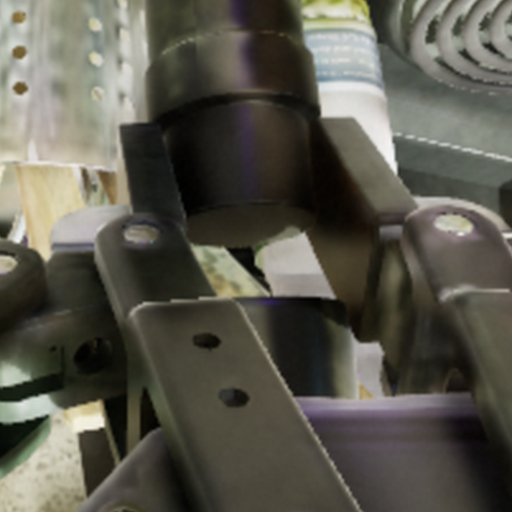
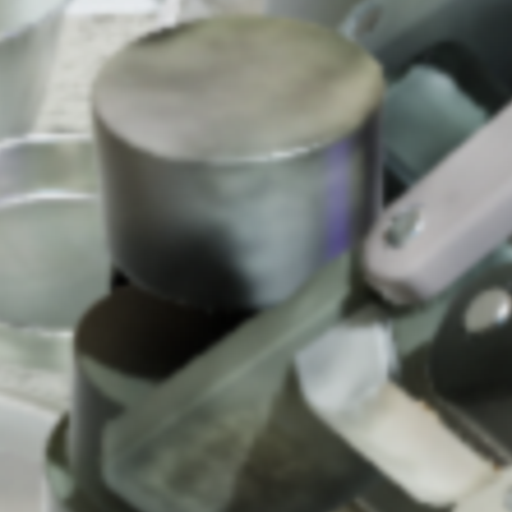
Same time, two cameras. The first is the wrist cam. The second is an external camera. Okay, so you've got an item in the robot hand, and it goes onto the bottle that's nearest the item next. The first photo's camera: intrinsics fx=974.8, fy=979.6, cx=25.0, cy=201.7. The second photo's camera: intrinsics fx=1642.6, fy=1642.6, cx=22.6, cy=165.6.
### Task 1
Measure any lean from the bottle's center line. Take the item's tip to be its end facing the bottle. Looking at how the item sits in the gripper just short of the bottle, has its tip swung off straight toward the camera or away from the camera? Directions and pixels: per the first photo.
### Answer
Its tip has swung 6° toward the camera.
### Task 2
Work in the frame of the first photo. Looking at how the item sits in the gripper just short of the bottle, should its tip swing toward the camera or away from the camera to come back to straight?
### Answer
Its tip should swing 6° away from the camera.
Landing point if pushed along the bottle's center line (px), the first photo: (242, 216)
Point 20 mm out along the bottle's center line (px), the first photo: (254, 344)
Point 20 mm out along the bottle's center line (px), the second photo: (192, 198)
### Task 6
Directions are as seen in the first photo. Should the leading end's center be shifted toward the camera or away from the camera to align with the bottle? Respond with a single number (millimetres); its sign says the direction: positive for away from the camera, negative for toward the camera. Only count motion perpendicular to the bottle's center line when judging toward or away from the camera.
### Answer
+5.7
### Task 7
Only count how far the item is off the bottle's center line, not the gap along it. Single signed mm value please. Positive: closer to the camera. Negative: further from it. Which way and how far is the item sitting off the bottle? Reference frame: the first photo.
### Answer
5.7
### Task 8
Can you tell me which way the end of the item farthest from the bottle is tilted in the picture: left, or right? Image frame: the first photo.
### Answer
Left
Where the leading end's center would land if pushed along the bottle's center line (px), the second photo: (229, 339)
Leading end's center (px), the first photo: (251, 307)
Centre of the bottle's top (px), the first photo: (243, 227)
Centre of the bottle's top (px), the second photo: (180, 343)
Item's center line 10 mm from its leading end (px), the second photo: (237, 154)
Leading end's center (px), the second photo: (240, 231)
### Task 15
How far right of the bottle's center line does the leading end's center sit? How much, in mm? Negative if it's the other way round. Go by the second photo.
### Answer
+5.5
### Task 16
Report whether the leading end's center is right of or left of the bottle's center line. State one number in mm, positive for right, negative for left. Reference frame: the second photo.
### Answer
+5.5
